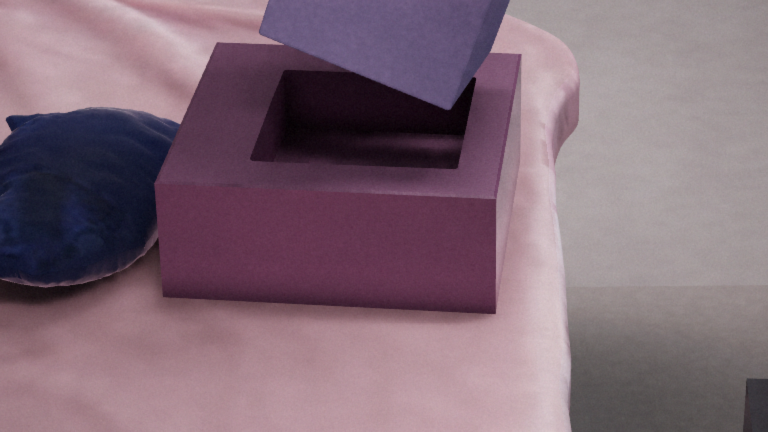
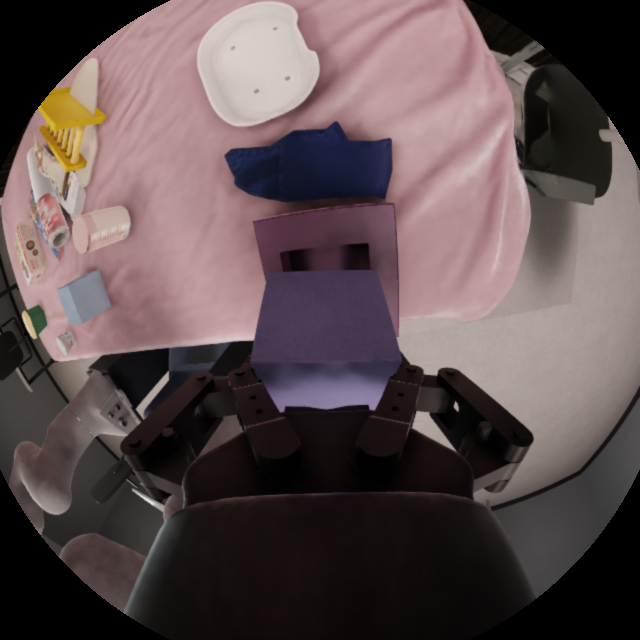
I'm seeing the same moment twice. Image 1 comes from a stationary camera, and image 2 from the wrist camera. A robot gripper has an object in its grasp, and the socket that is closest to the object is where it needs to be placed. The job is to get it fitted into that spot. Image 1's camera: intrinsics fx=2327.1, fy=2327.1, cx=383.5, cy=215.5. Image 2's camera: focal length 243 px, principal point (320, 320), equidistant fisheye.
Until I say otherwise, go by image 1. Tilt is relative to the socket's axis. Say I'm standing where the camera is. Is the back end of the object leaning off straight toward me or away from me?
Away
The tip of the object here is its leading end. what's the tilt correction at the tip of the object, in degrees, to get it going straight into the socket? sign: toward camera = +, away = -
-4°
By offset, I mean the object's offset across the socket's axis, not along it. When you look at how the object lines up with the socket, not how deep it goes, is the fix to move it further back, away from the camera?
Yes
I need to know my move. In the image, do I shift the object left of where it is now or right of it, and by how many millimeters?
Left of it, 4.5 mm
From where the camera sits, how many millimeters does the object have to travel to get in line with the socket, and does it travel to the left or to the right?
4.5 mm, to the left
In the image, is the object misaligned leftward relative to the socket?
No
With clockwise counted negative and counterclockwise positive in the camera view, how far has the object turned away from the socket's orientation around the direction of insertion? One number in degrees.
-8°
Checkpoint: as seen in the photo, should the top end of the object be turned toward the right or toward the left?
left
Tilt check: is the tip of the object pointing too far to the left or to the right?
left
